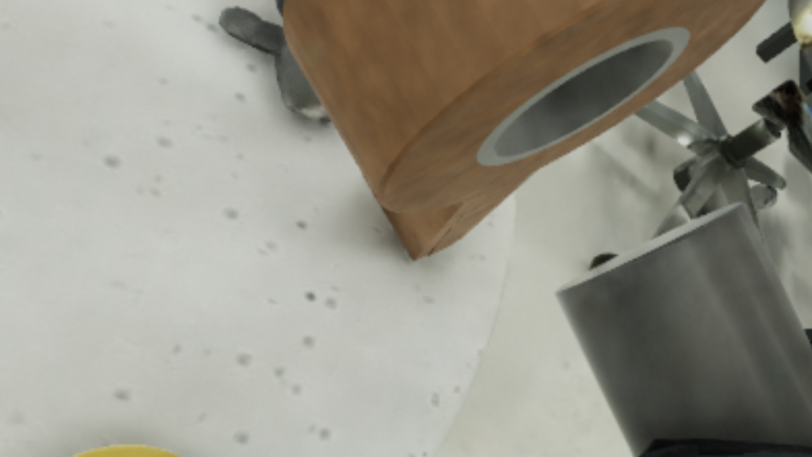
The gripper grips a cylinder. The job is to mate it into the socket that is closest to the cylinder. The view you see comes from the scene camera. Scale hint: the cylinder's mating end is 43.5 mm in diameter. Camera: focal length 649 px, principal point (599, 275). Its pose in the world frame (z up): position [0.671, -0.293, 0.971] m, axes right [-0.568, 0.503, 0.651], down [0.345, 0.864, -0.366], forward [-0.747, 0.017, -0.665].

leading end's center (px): (646, 246)
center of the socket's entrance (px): (583, 102)
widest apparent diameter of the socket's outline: 209 px
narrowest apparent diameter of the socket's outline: 47 px
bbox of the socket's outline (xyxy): [494, 40, 673, 156]
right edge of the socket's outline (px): (673, 47)
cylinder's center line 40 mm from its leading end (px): (728, 417)
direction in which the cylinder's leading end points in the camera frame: [-0.44, -0.90, -0.06]
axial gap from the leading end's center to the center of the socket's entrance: 33.6 mm
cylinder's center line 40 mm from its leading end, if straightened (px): (742, 412)
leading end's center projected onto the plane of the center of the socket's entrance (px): (565, 105)
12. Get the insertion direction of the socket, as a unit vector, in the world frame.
[0.00, -1.00, 0.00]
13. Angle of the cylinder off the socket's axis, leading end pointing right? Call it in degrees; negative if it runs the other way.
+5
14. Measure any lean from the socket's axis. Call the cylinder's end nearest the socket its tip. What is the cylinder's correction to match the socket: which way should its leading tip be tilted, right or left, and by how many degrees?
Left, 5 degrees
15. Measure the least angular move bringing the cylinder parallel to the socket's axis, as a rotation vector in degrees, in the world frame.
[5, 0, 1]
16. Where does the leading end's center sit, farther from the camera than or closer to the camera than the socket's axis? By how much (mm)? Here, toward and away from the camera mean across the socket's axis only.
closer, 6.2 mm
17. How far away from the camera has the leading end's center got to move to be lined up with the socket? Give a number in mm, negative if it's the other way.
+6.2
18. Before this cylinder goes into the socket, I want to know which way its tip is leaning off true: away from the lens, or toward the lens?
Toward the lens
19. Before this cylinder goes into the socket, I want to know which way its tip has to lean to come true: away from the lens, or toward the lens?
Away from the lens
